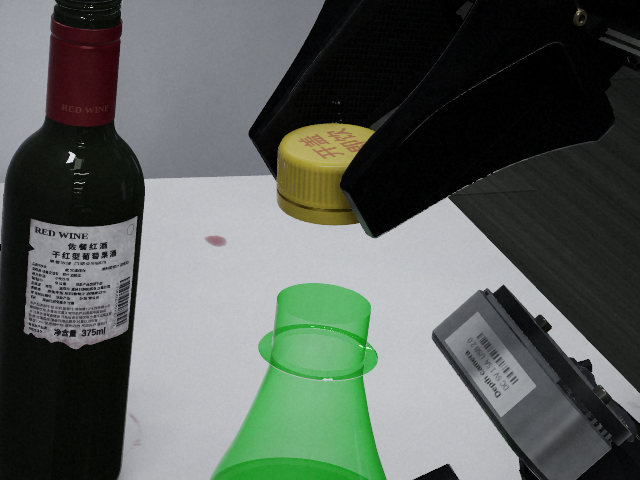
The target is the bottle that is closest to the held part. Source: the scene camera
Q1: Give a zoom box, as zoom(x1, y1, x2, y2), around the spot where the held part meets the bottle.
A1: zoom(130, 70, 460, 400)
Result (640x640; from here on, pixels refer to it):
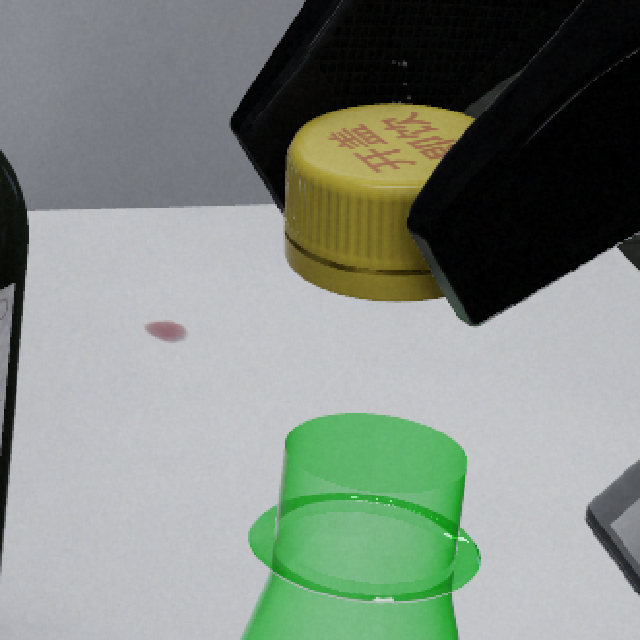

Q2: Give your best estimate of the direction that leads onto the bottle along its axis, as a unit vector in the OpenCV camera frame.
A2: [-0.11, 0.91, 0.39]

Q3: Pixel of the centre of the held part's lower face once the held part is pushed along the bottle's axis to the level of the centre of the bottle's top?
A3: (371, 450)

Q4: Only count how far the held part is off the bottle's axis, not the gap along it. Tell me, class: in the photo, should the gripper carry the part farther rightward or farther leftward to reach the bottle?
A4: It should carry it farther rightward.

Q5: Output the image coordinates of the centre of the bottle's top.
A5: (376, 452)

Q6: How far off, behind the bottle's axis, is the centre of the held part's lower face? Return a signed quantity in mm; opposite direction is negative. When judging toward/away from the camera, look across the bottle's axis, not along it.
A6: 0

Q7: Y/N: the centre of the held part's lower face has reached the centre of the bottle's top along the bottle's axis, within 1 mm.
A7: no

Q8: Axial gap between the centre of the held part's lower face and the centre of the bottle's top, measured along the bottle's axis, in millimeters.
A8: 30 mm

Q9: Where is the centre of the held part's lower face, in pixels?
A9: (394, 253)

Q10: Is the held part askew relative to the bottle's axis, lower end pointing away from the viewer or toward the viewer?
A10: away

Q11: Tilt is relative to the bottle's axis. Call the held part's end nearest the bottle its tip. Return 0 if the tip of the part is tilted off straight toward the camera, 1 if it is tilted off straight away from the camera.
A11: 1

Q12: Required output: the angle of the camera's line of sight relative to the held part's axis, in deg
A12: 64.6

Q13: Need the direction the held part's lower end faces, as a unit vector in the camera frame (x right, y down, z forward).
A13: [-0.01, 0.90, 0.44]

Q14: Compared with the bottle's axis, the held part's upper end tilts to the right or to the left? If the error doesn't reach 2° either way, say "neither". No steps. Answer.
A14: left
